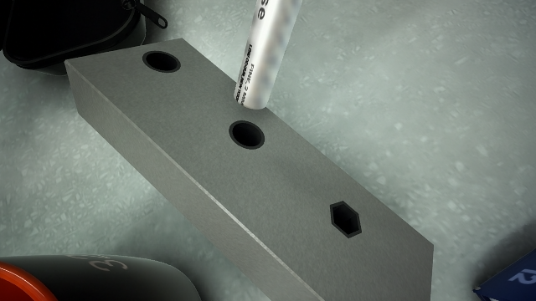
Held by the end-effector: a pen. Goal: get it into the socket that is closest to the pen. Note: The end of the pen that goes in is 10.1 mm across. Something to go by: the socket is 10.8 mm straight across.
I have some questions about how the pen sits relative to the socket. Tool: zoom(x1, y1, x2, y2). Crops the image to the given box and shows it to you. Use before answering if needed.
zoom(140, 0, 380, 240)
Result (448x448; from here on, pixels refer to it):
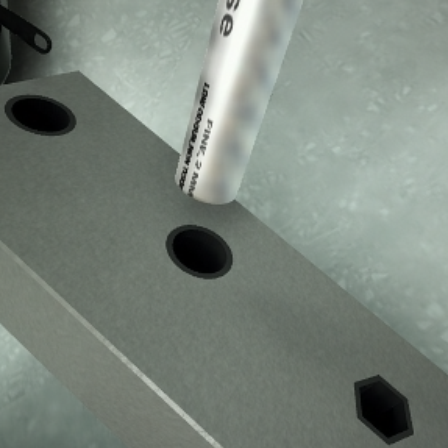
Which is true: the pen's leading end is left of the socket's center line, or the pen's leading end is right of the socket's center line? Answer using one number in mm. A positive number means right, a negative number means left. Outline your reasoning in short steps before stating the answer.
Leading end at (205, 189), socket at (200, 250)
Gap along the axis ≈ 14.8 mm
Pushed straight in, it lands at (178, 249)
Its miss has a component of 19.9 px left
Scale that way ≈ 5.4 px/mm
Offset = 19.9 / 5.4 = 3.7 mm
=> -3.7
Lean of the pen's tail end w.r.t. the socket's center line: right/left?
left
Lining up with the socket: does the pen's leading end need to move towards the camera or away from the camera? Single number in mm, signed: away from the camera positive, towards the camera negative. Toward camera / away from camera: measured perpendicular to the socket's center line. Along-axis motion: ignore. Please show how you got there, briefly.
Leading end at (205, 189), socket at (200, 250)
Gap along the axis ≈ 14.8 mm
Pushed straight in, it lands at (178, 249)
Its miss has a component of 7.7 px towards the camera
Scale that way ≈ 3.77 px/mm
Offset = 7.7 / 3.77 = 2.0 mm
=> 2.0
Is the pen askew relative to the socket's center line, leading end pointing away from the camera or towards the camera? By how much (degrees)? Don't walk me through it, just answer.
11° towards
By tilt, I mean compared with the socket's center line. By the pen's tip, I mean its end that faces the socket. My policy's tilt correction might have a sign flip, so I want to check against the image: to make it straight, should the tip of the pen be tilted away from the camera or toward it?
The tip should be tilted away from the camera.
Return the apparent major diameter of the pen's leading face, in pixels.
64
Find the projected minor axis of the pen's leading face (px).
27
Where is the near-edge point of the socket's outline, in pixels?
(191, 270)
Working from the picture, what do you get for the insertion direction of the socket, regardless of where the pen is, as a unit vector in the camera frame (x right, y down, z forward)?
[-0.38, 0.59, 0.71]
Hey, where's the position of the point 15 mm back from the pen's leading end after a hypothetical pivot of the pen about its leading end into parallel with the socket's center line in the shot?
(240, 108)
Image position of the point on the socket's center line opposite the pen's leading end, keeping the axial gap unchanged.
(228, 193)
